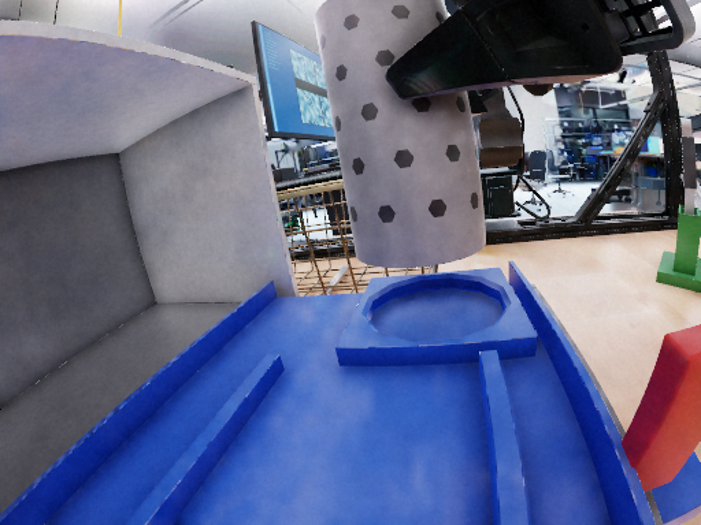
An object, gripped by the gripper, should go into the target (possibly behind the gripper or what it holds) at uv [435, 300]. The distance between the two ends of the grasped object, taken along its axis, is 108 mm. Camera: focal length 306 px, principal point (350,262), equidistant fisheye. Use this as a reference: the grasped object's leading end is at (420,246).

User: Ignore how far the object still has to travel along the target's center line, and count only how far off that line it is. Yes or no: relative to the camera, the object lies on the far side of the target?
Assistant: Yes

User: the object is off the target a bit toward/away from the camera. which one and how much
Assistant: away, 5.6 mm

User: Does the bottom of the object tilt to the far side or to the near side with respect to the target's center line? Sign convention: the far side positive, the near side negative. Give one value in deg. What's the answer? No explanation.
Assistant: 0
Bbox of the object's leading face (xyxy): [356, 230, 486, 268]
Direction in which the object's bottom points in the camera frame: [0.17, 0.95, 0.28]
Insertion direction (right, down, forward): [0.17, 0.94, 0.28]
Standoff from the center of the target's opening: 24.3 mm
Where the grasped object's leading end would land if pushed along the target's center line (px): (425,296)
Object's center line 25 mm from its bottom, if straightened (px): (413,190)
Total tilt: 0°
